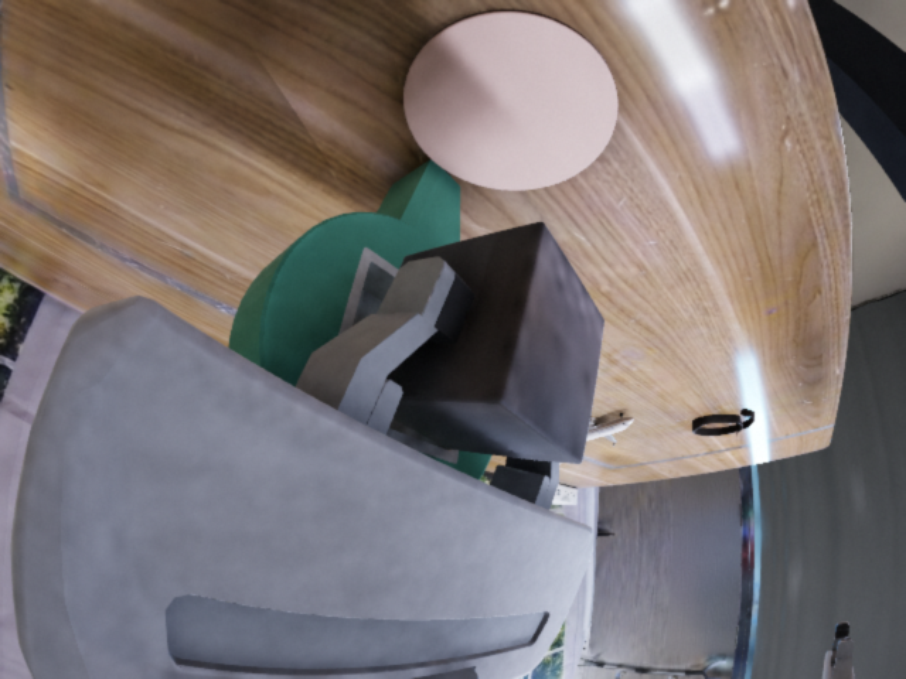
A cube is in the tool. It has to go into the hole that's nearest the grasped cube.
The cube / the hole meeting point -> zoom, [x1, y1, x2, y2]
[220, 160, 640, 580]
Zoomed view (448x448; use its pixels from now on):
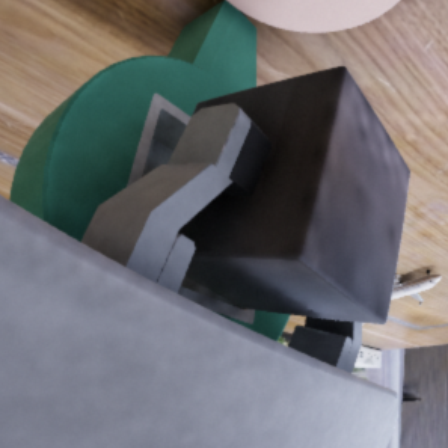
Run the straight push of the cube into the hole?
Not yet. Swing the cube's back end 9.9° toward the top of the picture, pivoting on its leading end. Turn it 4.0° anticlockwise, as seen from its back end. Then guide it straight in.
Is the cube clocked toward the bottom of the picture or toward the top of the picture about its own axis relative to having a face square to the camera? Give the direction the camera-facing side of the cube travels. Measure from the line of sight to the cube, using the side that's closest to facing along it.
Up
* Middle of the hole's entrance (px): [204, 212]
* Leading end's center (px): [220, 210]
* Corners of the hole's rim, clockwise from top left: [161, 107], [262, 177], [247, 310], [121, 261]
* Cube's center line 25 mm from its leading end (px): [280, 207]
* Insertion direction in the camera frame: [-0.75, 0.23, 0.62]
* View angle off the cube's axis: 46.6°
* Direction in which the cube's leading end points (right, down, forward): [-0.77, 0.06, 0.64]
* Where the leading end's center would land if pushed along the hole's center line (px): [204, 214]
